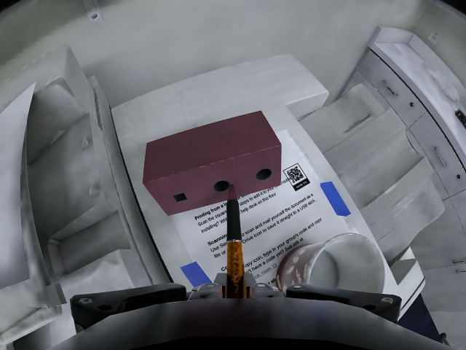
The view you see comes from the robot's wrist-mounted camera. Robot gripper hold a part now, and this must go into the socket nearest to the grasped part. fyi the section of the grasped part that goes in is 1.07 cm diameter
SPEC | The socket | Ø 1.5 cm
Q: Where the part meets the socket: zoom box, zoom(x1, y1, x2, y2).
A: zoom(180, 130, 280, 230)
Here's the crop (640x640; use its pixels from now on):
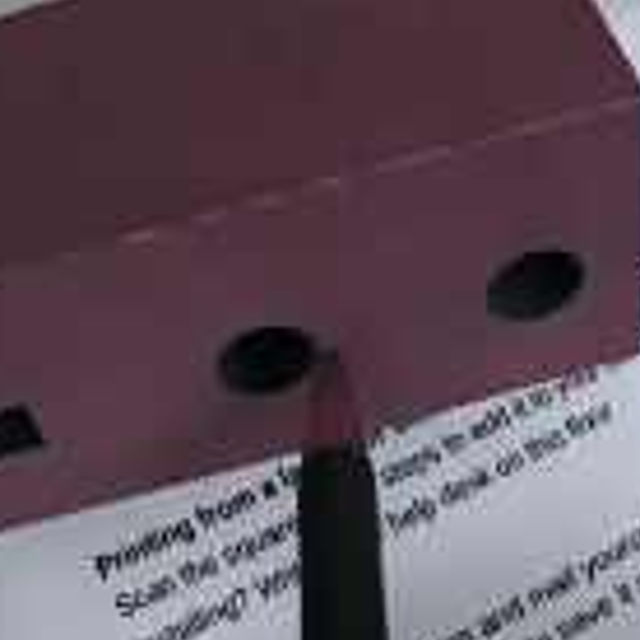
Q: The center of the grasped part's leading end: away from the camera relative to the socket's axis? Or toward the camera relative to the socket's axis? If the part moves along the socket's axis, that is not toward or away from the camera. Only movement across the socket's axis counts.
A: toward
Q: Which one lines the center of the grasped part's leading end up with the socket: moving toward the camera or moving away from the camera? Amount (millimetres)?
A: away, 2 mm
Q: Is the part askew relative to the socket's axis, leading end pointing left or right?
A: right
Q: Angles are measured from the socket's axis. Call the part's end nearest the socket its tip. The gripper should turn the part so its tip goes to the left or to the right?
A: So the tip goes to the left.
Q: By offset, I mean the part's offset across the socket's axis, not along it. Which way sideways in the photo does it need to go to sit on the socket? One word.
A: left
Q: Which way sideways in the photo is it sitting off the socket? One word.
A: right
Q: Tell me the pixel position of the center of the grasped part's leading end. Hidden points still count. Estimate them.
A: (330, 355)
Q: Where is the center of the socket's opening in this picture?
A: (266, 361)
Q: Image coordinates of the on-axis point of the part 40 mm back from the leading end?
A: (342, 612)
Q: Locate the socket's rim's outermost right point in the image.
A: (317, 348)
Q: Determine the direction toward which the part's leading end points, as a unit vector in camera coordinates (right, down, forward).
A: [-0.04, -0.76, 0.64]
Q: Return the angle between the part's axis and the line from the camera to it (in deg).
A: 53°
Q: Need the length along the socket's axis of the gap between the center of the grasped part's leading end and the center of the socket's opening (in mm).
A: 4 mm
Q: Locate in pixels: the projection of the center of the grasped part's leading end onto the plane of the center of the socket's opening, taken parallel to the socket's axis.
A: (325, 335)
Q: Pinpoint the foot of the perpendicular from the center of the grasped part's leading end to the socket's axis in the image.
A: (271, 382)
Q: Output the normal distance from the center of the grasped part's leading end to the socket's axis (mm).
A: 9 mm
